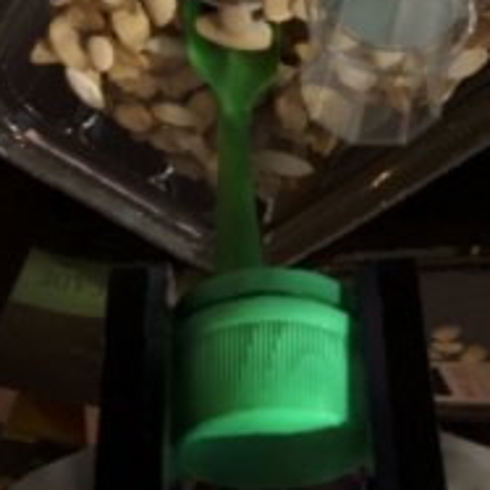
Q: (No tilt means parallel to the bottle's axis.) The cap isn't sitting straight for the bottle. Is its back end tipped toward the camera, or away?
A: Toward

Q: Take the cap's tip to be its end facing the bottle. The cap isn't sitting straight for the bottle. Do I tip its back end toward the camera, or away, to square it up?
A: Away

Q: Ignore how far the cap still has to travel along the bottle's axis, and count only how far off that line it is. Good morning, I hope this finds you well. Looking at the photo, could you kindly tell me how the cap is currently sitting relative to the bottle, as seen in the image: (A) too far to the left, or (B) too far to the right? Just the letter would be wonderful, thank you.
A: A

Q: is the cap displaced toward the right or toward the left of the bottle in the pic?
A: toward the left

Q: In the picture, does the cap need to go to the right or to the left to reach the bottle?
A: It needs to go to the right.

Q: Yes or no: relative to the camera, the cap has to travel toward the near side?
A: Yes

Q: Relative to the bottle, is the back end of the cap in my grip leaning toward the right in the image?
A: Yes

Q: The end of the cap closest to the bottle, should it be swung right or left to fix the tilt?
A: It should be swung right.

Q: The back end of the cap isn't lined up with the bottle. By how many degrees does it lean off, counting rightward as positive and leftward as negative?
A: +15°
